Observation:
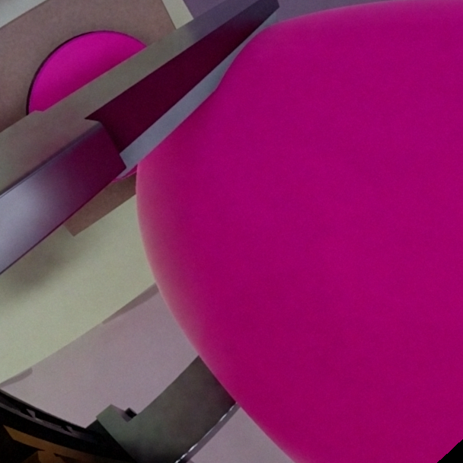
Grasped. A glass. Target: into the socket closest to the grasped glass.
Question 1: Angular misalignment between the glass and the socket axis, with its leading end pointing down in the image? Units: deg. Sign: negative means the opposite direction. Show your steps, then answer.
Leading end at (106, 109)
50 mm back along its center line: (159, 133)
If it were straight, that would be at (148, 140)
The difference has a component of 5.8 px up in the image
At about 2.69 px/mm, that's 5.8 / 2.69 = 2.2 mm
Its tail end leans asin(2.2 / 50) = 3° that way, so its leading end points down in the image
Answer: 3
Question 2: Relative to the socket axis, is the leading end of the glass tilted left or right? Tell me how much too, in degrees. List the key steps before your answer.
Leading end at (106, 109)
50 mm back along its center line: (159, 133)
If it were straight, that would be at (148, 140)
The difference has a component of 10.2 px right
At about 2.57 px/mm, that's 10.2 / 2.57 = 4.0 mm
Its tail end leans asin(4.0 / 50) = 5° that way, so its leading end points left
Answer: Left, 5°
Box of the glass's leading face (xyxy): [29, 31, 171, 182]
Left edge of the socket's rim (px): (26, 114)
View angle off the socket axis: 21°
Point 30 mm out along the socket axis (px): (125, 123)
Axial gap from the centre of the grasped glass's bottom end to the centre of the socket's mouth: 3.4 mm
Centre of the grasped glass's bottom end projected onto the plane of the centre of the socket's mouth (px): (103, 108)
